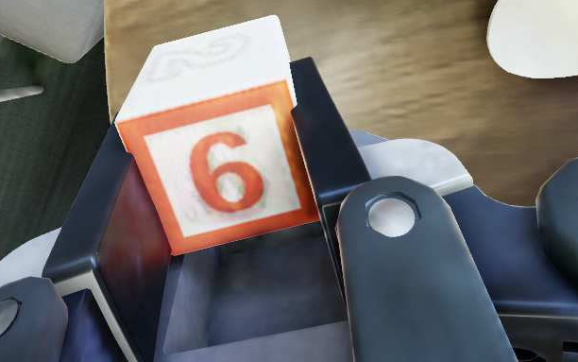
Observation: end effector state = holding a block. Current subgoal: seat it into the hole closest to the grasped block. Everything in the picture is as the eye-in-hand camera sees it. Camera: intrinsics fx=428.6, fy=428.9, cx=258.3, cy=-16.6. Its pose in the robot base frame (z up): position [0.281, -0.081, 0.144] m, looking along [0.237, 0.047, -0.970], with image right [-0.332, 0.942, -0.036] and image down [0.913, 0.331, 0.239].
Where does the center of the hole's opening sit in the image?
(268, 241)
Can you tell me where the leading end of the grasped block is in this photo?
(249, 180)
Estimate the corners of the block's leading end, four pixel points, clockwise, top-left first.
(191, 150), (307, 122), (330, 223), (169, 260)
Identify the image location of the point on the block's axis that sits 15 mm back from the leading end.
(229, 120)
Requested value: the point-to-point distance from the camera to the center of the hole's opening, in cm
9.5 cm
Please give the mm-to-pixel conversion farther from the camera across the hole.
4.2
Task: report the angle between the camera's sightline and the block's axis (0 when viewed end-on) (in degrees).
52
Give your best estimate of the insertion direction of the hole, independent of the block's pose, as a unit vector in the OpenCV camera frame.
[0.25, 0.94, 0.22]
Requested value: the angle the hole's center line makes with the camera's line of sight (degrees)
47
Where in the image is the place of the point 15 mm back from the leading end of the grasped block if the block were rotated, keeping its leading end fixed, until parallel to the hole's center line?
(230, 119)
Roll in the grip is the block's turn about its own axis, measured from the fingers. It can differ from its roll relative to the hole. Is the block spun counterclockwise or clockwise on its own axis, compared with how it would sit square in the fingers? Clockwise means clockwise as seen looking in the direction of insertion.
clockwise
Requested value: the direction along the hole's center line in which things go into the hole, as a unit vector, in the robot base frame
[0.83, 0.56, 0.00]
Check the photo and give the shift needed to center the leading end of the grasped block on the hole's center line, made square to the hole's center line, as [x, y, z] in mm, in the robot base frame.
[-1.7, 2.5, 11.2]
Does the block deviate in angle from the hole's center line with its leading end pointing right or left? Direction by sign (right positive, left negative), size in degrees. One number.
1
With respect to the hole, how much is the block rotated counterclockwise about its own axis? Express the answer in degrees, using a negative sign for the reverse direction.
2
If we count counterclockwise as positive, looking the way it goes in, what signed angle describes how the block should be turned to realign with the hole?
-2°
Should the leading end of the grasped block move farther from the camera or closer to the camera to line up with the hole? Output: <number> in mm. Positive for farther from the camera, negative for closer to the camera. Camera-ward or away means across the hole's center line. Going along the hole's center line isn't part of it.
-12
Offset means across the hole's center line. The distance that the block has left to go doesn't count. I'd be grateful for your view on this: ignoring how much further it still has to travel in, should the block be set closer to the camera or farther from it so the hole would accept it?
closer
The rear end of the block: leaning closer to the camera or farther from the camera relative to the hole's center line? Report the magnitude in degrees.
2° closer
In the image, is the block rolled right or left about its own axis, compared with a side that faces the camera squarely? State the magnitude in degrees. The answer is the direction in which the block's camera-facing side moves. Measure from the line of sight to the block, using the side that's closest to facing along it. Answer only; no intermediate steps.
13° left
